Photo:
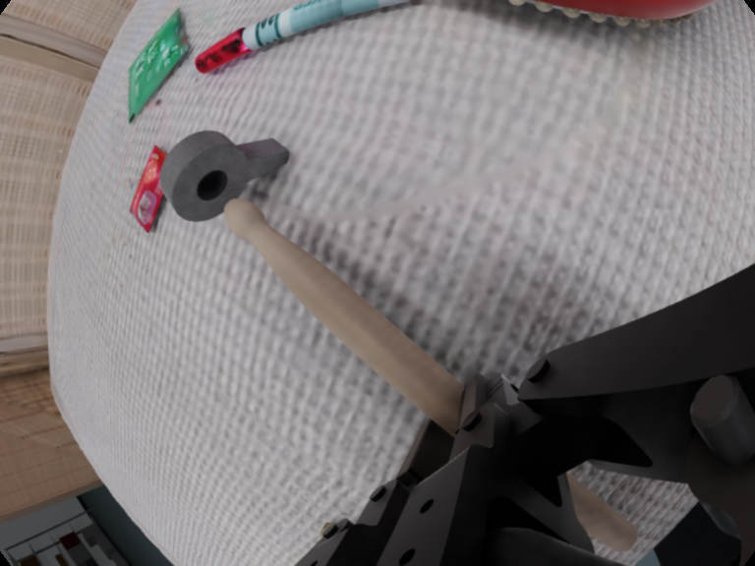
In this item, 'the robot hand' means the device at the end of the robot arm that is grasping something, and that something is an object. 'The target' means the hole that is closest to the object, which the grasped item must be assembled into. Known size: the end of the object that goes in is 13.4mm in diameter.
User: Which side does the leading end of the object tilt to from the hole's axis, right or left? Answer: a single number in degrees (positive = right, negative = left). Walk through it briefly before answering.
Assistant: Leading end at (229, 204)
50 mm back along its center line: (318, 289)
If it were straight, that would be at (310, 292)
The difference has a component of 7.9 px right
At about 3.02 px/mm, that's 7.9 / 3.02 = 2.6 mm
Its rear end leans asin(2.6 / 50) = 3° that way, so its leading end points left
Final answer: -3
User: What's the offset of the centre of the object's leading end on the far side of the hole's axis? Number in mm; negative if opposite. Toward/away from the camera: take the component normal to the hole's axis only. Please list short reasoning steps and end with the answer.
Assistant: Leading end at (229, 204), hole at (212, 185)
Gap along the axis ≈ 18.5 mm
Pushed straight in, it lands at (209, 180)
Its miss has a component of 5.8 px toward the camera
Scale that way ≈ 1.61 px/mm
Offset = 5.8 / 1.61 = 3.6 mm
Final answer: -3.6
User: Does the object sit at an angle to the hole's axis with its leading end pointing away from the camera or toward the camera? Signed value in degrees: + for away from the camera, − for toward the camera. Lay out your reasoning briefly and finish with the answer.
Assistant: If it were straight, the object would be seen about 49° from end-on
It's seen about 54° from end-on
Its rear end leans 54 - 49 = 5° away from the camera, so its leading end points toward the camera
Final answer: -5
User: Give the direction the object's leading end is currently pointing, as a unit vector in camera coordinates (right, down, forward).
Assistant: [-0.75, -0.65, 0.12]
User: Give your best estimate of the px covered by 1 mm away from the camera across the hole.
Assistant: 1.6
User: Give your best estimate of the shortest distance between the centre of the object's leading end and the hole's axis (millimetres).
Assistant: 3.6
